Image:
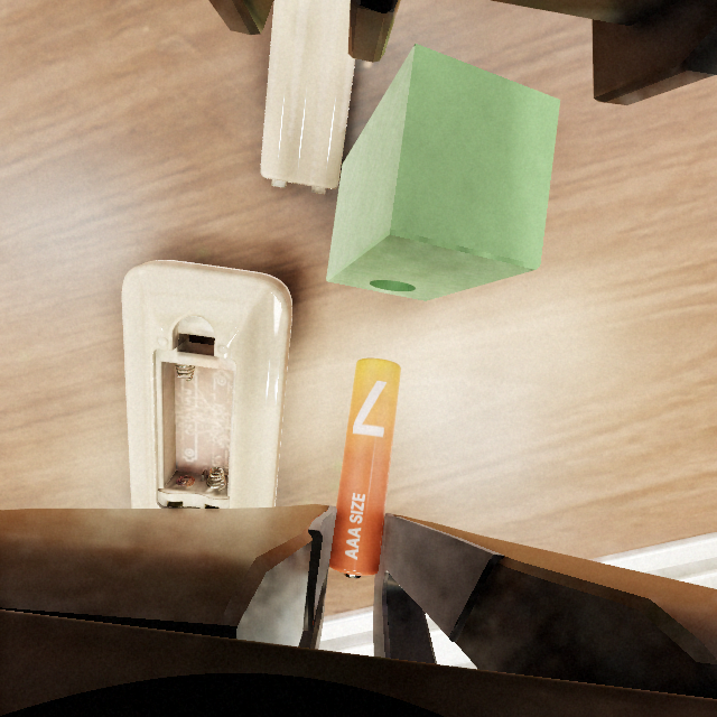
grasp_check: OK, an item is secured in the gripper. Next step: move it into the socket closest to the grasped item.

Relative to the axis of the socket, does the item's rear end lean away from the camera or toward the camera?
toward
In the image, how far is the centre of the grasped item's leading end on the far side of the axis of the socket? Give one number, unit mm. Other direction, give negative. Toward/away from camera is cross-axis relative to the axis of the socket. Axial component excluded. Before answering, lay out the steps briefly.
Leading end at [378, 363], socket at [392, 286]
Gap along the axis ≈ 18.4 mm
Pushed straight in, it lands at [389, 282]
Its miss has a component of 2.8 px toward the camera
Scale that way ≈ 0.96 px/mm
Offset = 2.8 / 0.96 = 2.9 mm
Final answer: -2.9
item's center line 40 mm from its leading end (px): [354, 554]
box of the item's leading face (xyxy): [356, 357, 401, 369]
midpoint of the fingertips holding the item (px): [354, 545]
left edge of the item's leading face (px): [356, 360]
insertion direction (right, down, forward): [0.14, -0.99, 0.04]
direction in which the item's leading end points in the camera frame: [0.13, -0.96, 0.24]
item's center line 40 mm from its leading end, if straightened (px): [354, 542]
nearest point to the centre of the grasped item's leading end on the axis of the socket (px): [382, 364]
